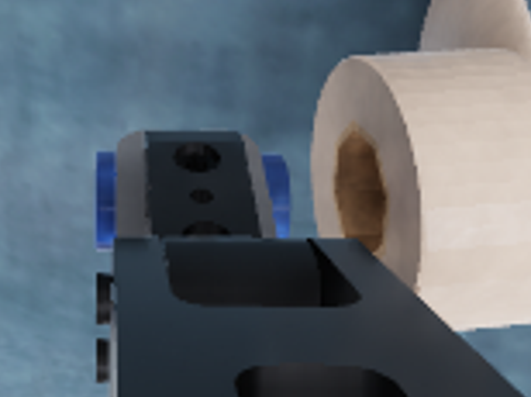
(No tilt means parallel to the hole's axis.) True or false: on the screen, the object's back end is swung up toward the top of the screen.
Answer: True
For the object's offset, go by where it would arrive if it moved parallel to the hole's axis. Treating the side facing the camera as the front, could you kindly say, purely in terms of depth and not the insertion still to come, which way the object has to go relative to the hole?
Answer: Toward the front
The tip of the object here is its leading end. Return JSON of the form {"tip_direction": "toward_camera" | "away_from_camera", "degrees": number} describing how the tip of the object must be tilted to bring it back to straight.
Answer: {"tip_direction": "away_from_camera", "degrees": 5.4}
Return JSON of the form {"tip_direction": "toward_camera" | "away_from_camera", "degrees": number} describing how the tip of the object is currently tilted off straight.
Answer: {"tip_direction": "toward_camera", "degrees": 5.4}
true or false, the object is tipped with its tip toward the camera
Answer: true
